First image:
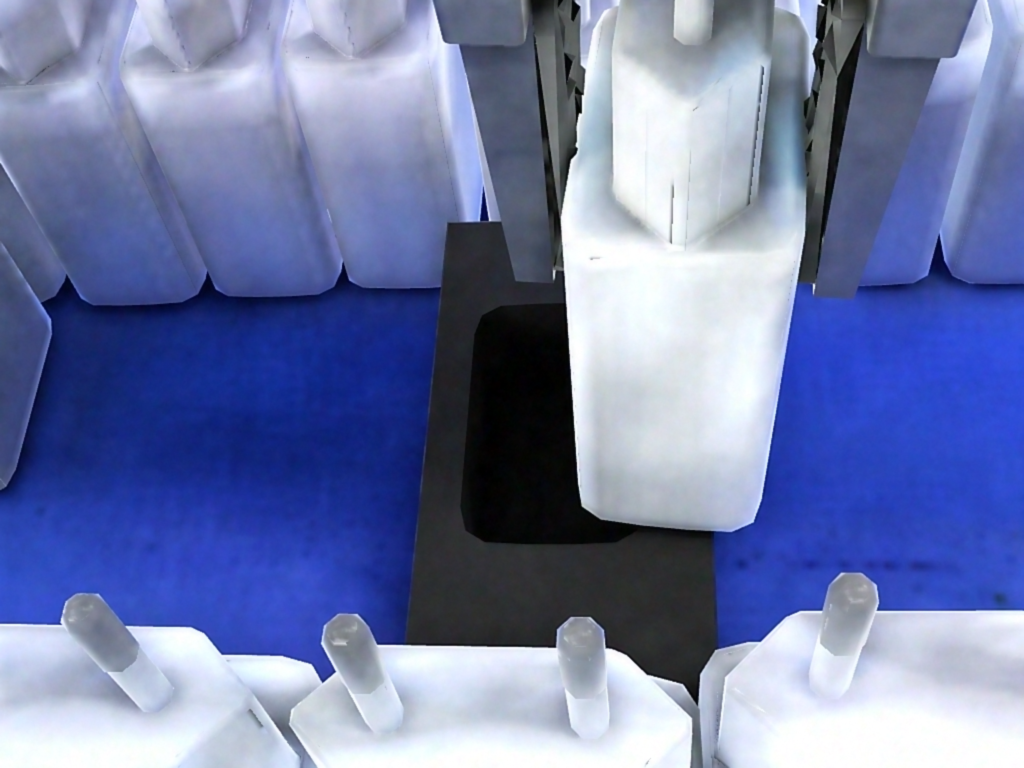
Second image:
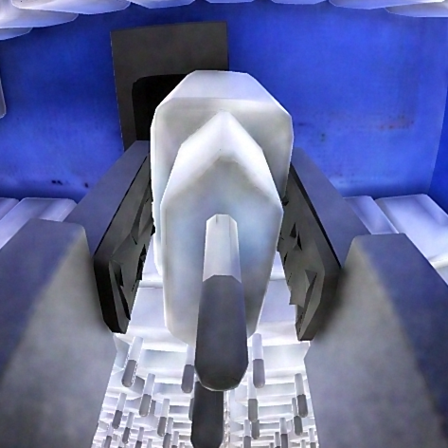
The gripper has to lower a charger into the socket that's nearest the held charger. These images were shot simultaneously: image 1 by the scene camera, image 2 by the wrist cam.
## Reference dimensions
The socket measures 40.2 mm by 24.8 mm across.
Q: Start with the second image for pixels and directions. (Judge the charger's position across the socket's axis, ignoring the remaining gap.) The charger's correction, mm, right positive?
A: -15.7 mm
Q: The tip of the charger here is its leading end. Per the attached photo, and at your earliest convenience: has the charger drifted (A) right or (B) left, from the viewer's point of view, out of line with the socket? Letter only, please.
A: A
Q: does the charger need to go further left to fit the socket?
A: yes
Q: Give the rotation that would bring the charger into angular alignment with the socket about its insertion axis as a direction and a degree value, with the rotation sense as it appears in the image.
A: anticlockwise 6 deg
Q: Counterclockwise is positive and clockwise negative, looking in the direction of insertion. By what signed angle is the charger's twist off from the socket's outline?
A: -6°
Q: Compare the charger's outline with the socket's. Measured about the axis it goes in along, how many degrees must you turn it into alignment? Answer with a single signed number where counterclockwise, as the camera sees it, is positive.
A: +6 degrees
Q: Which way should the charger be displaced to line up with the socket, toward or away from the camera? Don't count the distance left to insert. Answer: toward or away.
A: away
